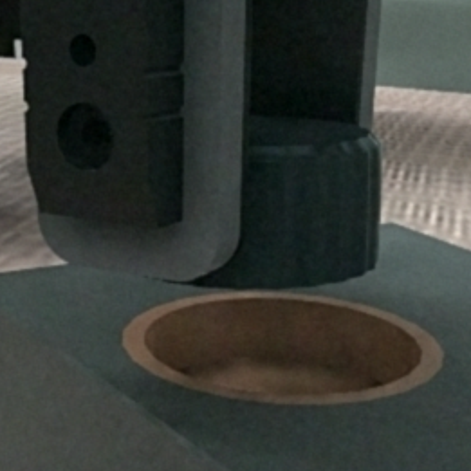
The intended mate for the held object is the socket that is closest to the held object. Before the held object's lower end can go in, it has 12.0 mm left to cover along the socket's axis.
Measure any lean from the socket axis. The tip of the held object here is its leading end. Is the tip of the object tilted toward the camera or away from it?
toward

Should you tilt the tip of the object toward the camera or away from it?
away

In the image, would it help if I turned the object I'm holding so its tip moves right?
No

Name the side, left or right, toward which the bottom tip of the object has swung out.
right

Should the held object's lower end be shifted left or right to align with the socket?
right

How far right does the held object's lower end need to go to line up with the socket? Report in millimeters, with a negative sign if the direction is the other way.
+5.0

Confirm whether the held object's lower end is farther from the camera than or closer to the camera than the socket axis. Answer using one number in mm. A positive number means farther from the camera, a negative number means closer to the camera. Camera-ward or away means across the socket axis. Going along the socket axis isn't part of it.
-3.8
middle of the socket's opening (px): [283, 341]
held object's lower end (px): [248, 256]
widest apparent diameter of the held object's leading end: 260 px
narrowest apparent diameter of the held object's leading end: 60 px
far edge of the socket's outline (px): [283, 298]
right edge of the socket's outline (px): [421, 349]
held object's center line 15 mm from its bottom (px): [250, 131]
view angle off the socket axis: 70°
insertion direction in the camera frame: [-0.05, 0.91, 0.40]
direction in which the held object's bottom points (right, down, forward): [-0.02, 0.93, 0.36]
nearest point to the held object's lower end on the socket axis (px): [289, 251]
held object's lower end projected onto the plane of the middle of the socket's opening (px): [243, 349]
